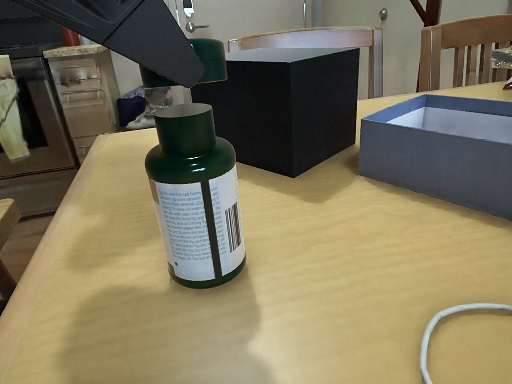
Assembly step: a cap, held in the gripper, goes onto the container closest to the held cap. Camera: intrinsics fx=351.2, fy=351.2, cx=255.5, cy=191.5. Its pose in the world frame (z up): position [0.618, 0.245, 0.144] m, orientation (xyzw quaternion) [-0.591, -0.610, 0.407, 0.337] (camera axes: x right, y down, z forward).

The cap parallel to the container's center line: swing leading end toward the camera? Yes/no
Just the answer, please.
No

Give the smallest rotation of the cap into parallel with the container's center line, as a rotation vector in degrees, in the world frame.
[-2, 7, 0]

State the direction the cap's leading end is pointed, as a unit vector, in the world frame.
[0.13, 0.04, -0.99]

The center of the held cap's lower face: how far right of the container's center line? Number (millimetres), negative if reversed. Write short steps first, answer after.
Leading end at (186, 84), container at (183, 109)
Gap along the axis ≈ 15.0 mm
Pushed straight on, it lands at (191, 115)
Its miss has a component of 7.3 px right
Scale that way ≈ 1.97 px/mm
Offset = 7.3 / 1.97 = 3.7 mm
Final answer: 3.7

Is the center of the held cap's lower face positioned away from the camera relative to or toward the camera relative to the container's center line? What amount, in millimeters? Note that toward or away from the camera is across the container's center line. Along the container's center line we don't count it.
Unclear from this view: probably between 17.0 mm toward and 6.0 mm toward. I'd look again from closer, or from another side.

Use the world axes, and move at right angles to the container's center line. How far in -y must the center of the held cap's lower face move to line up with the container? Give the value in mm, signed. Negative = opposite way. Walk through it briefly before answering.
Move right ≈ -3.7 mm, along [-0.28, 0.96, 0.00]
Move away from the camera ≈ 15.3 mm, along [-0.96, -0.28, 0.00]
y: -3.7 × 0.96 + 15.3 × -0.28 = -7.8 mm
Final answer: 7.8

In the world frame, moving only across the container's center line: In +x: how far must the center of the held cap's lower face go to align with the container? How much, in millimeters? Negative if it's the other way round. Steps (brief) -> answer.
Move right ≈ -3.7 mm, along [-0.28, 0.96, 0.00]
Move away from the camera ≈ 15.3 mm, along [-0.96, -0.28, 0.00]
x: -3.7 × -0.28 + 15.3 × -0.96 = -13.7 mm
Final answer: -13.7

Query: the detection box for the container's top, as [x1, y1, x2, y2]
[153, 103, 212, 117]

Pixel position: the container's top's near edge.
(183, 116)

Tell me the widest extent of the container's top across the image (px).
60 px

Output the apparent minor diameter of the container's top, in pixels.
13 px

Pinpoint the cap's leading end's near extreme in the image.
(187, 84)

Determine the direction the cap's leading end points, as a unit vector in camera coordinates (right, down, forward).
[0.10, 0.94, 0.32]

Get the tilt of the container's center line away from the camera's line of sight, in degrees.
78 degrees

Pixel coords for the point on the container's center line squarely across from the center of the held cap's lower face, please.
(178, 80)
